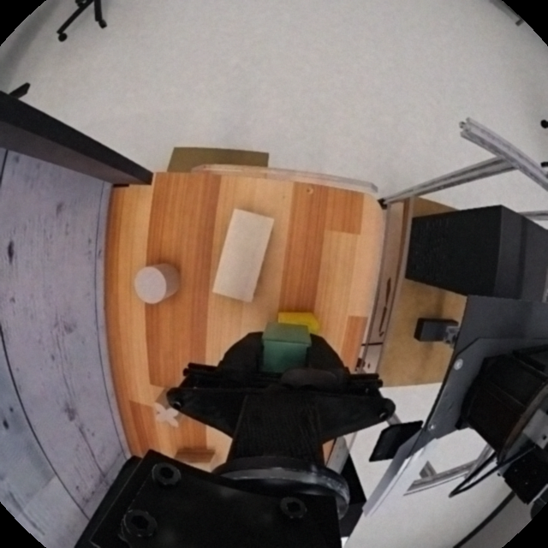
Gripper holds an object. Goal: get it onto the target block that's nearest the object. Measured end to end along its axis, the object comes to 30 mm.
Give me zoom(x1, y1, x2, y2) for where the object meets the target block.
zoom(210, 270, 350, 410)
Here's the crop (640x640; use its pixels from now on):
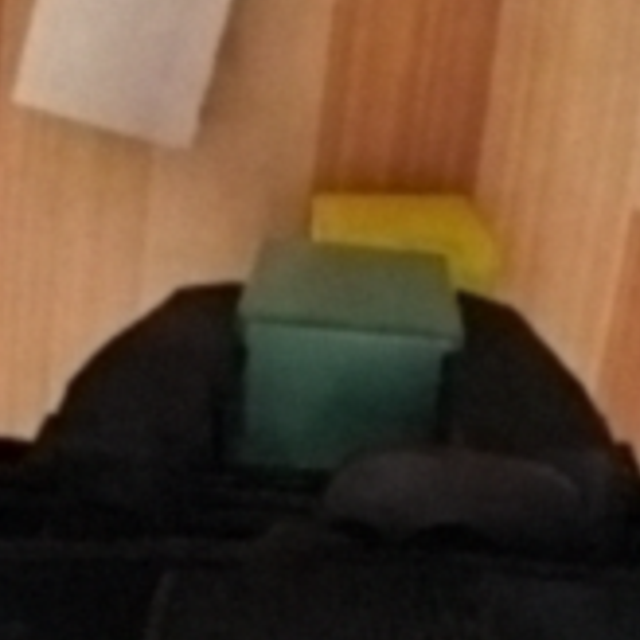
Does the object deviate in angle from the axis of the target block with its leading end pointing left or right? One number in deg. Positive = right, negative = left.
4.8
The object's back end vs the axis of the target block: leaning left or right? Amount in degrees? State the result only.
4.8° left
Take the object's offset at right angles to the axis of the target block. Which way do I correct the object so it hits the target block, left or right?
right
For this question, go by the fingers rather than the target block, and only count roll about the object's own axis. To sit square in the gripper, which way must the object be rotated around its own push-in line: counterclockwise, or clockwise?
It must be rotated counterclockwise, by 2.9 degrees.
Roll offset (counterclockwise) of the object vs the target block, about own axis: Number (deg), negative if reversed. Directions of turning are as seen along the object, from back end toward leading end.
-3.7
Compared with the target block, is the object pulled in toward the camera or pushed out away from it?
Pulled in
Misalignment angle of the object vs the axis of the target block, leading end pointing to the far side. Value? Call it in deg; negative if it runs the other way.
-0.2
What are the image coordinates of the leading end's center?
[344, 328]
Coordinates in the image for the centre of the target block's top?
[405, 329]
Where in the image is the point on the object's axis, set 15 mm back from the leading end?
[342, 372]
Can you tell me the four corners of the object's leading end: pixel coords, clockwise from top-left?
[258, 231], [450, 250], [426, 419], [244, 400]
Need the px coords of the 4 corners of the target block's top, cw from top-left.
[317, 245], [500, 246], [487, 407], [312, 408]
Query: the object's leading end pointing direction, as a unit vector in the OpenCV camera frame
[0.07, -0.14, 0.99]
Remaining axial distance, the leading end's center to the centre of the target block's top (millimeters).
10.2 mm
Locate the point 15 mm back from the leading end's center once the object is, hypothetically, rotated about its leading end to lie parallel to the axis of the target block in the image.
[350, 370]
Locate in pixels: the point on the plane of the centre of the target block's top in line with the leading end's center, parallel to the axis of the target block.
[341, 304]
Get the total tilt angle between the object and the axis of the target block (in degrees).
4.8
